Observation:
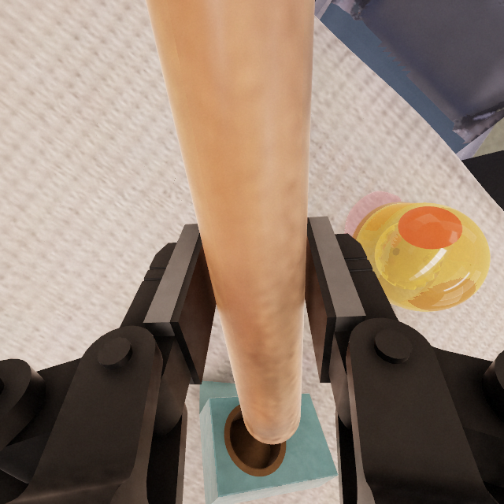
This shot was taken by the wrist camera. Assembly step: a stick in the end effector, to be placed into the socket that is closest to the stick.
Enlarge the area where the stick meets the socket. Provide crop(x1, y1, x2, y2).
crop(180, 190, 460, 470)
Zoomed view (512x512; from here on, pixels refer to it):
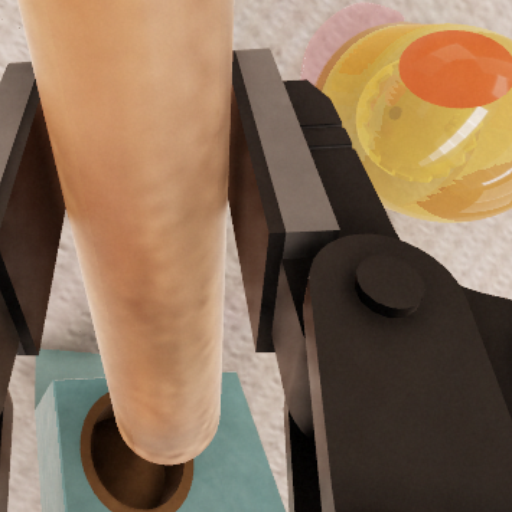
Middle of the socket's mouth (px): x=138, y=449
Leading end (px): x=167, y=407
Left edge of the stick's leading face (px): x=115, y=408
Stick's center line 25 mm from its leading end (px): x=162, y=355
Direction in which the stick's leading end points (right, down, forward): [0.09, 0.79, 0.60]
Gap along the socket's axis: 20 mm
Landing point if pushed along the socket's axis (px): x=138, y=439
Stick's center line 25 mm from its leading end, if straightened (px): x=210, y=357
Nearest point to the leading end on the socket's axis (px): x=167, y=417
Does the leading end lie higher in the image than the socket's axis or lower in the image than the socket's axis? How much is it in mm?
3 mm higher
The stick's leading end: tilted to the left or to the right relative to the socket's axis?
Right
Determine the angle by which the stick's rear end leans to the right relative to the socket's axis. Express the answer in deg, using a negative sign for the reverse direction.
-26
